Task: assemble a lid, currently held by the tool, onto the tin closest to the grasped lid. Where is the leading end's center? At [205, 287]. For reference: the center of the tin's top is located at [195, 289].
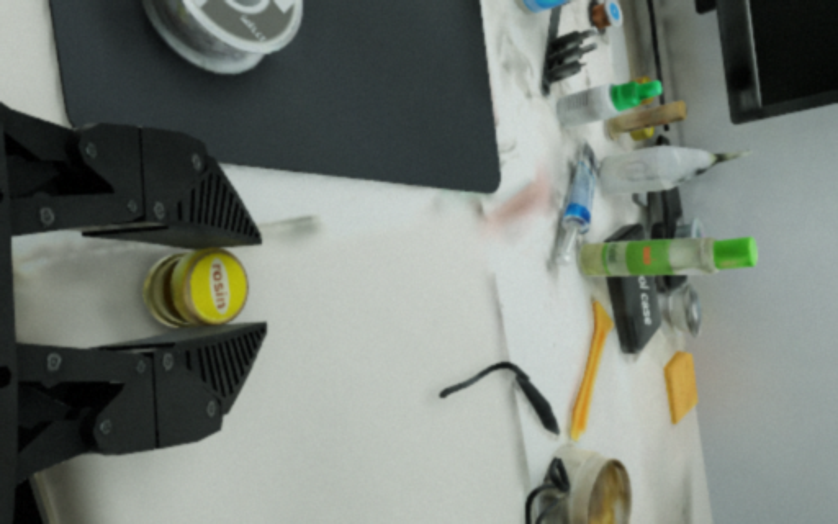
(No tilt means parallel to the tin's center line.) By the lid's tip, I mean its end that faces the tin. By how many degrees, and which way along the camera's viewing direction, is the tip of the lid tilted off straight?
14° toward the camera

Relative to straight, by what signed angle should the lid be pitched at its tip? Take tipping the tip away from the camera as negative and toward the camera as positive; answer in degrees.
-14°

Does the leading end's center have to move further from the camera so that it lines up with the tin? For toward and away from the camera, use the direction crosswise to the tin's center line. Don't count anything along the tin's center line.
no

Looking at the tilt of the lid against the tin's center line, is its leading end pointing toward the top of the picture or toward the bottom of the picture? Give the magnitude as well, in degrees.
1° down

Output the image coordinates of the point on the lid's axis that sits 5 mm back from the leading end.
[214, 286]

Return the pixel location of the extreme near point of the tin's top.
[159, 292]

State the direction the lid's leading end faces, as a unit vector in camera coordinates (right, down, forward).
[-0.85, 0.08, 0.52]

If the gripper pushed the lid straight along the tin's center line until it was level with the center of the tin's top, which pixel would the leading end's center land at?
[201, 287]
